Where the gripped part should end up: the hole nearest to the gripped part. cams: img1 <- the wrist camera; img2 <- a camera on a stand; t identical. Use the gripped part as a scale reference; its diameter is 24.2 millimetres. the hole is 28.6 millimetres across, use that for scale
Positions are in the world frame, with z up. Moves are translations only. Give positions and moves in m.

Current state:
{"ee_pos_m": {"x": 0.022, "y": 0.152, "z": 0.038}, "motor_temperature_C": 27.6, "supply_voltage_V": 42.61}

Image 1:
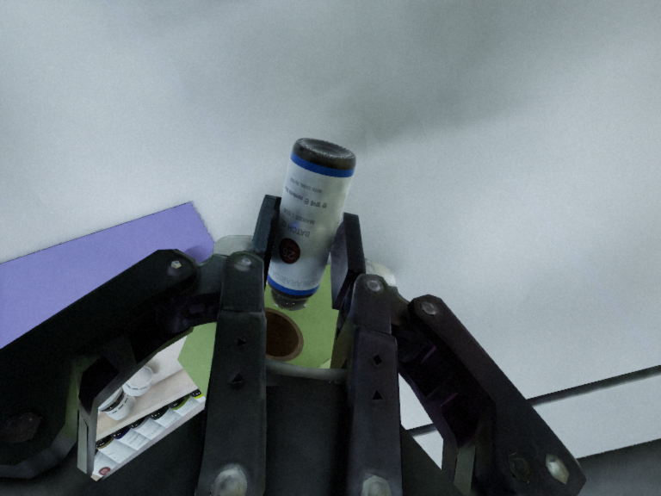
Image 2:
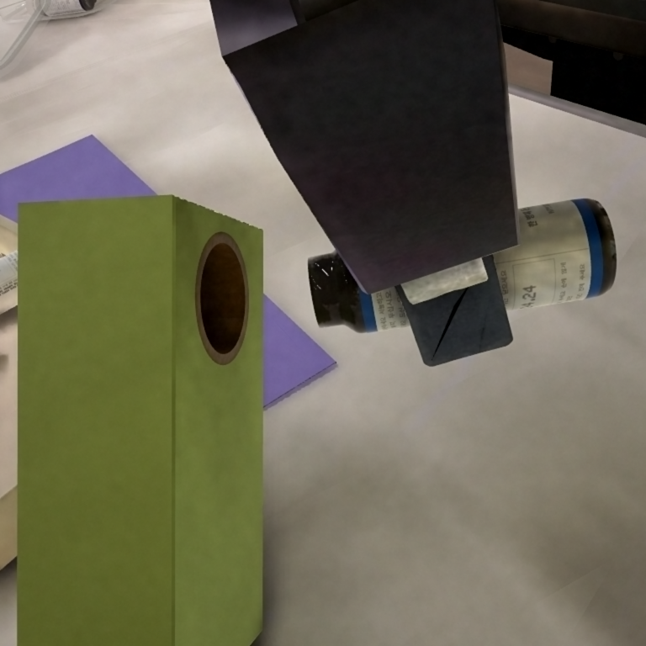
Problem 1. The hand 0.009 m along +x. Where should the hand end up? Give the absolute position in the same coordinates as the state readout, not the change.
{"x": 0.031, "y": 0.152, "z": 0.038}
